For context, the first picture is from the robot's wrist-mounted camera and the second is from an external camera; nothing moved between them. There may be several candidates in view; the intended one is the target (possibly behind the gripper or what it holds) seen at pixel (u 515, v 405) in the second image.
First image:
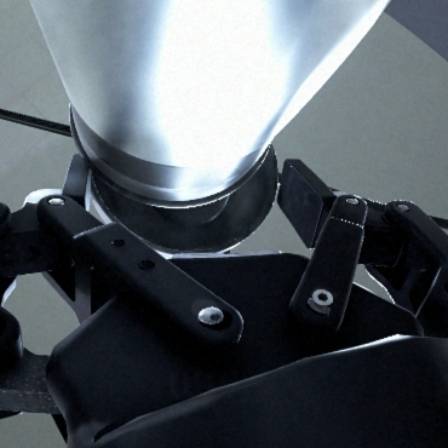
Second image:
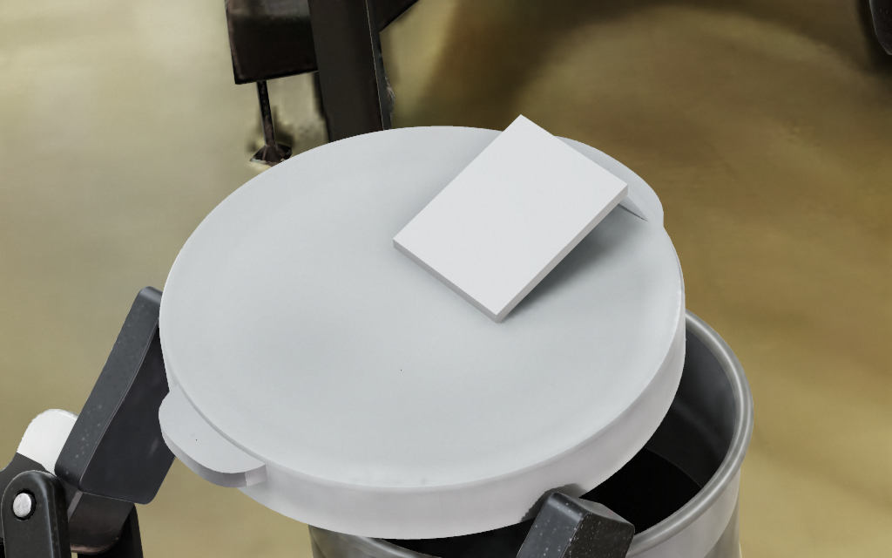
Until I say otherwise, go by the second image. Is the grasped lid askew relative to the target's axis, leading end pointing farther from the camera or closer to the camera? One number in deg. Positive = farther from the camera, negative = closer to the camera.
7
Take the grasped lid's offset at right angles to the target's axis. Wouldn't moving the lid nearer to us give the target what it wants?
No
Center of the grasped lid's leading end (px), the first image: (186, 156)
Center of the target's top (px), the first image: (173, 106)
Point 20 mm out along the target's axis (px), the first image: (169, 128)
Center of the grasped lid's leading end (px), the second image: (425, 345)
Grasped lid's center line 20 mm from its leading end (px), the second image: (417, 258)
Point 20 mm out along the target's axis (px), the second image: (507, 314)
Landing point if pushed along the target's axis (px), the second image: (435, 432)
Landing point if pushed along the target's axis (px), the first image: (193, 137)
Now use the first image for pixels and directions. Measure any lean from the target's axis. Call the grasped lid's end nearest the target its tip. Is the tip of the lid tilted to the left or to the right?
The tip is tilted to the right.
